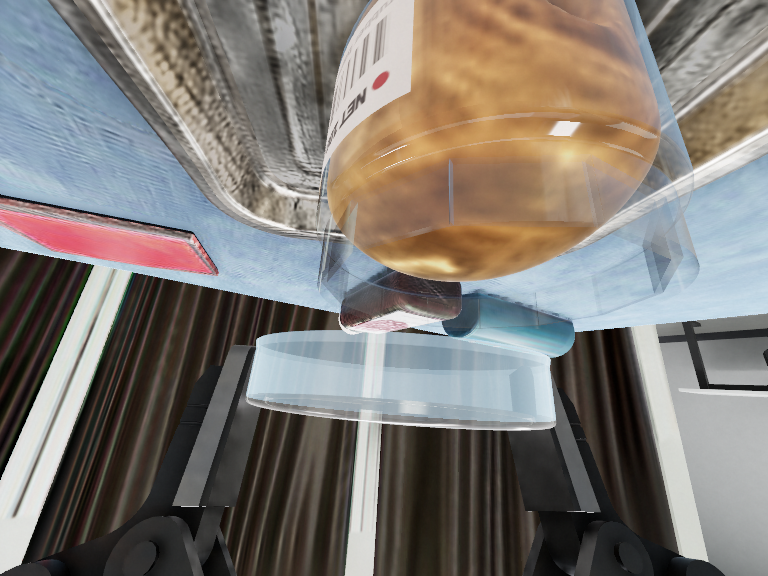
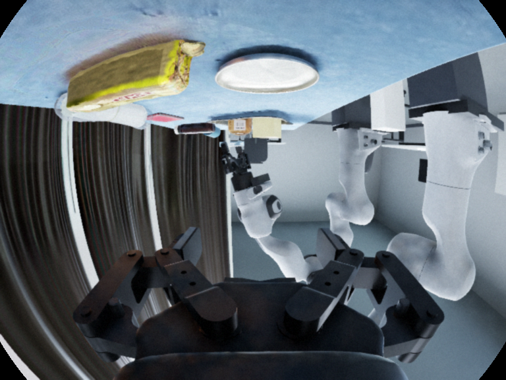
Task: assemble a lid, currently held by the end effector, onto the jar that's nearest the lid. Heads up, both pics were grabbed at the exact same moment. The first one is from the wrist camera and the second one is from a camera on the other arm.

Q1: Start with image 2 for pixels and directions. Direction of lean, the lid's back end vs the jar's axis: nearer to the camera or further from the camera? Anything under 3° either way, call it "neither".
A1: neither
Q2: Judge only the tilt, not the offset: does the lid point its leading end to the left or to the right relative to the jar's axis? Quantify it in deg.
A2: 1° left
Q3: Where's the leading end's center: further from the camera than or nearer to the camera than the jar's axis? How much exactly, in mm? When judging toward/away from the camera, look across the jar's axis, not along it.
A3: 0.5 mm nearer
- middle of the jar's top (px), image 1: [472, 300]
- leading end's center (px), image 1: [398, 357]
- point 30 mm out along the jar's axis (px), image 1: [476, 429]
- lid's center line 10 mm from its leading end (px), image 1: [396, 391]
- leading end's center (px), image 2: [231, 142]
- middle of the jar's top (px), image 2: [239, 137]
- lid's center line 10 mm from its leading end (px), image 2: [231, 144]
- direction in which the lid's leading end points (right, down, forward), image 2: [-0.02, -0.98, -0.18]
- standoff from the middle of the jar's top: 13.7 mm
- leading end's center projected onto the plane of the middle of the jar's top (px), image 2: [231, 138]
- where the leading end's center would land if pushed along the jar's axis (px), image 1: [400, 315]
